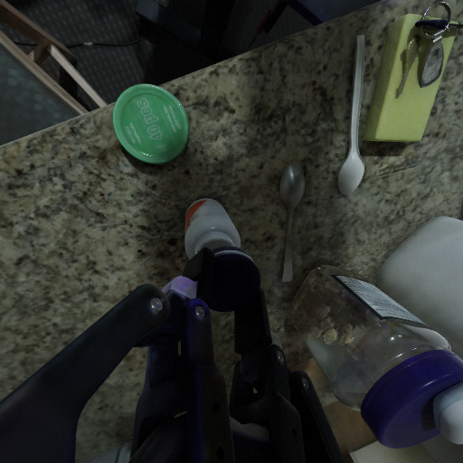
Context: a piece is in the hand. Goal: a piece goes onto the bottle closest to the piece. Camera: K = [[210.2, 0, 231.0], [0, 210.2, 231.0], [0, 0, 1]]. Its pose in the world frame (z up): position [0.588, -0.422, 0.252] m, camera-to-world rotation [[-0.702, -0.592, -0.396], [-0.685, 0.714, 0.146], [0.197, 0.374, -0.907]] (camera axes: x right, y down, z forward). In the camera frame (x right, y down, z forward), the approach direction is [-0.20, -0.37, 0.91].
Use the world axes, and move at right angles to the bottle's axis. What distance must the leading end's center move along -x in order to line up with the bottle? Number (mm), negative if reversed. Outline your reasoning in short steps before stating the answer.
Move right ≈ -2.8 mm, along [-0.54, -0.84, 0.00]
Move to the far side ≈ 6.6 mm, along [-0.84, 0.54, 0.00]
x: -2.8 × -0.54 + 6.6 × -0.84 = -4.0 mm
=> +4.0
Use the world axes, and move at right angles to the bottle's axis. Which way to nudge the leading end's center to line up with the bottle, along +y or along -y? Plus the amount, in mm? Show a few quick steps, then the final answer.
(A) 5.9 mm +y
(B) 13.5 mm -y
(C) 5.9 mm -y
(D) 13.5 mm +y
Move right ≈ -2.8 mm, along [-0.54, -0.84, 0.00]
Move to the far side ≈ 6.6 mm, along [-0.84, 0.54, 0.00]
y: -2.8 × -0.84 + 6.6 × 0.54 = 5.9 mm
=> A
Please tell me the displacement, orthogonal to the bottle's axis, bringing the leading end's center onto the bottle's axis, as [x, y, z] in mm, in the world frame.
[-4.0, 5.9, 0.0]
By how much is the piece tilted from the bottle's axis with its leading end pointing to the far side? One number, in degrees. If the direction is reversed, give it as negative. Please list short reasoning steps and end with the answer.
If it were straight, the piece would be seen about 35° from end-on
It's seen about 35° from end-on
Its tail end leans 35 - 35 = 0°
=> 0
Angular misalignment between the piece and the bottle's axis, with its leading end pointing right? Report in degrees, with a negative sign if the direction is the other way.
0
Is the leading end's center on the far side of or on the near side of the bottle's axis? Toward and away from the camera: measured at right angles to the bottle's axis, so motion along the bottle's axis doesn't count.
near side
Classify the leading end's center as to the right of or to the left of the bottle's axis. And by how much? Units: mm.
right, 2.8 mm
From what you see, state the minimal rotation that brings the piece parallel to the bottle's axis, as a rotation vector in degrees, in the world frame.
[0, 0, 0]
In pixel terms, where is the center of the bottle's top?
(216, 257)
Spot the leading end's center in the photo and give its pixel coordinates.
(225, 273)
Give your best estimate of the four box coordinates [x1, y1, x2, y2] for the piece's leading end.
[194, 245, 254, 298]
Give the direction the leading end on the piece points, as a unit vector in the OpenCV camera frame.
[-0.20, -0.38, 0.91]
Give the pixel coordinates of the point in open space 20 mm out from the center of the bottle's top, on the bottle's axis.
(220, 270)
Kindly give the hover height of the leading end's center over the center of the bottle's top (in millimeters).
34.4 mm
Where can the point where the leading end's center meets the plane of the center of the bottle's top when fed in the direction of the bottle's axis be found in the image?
(218, 249)
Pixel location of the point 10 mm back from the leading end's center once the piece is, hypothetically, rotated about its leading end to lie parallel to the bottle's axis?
(228, 282)
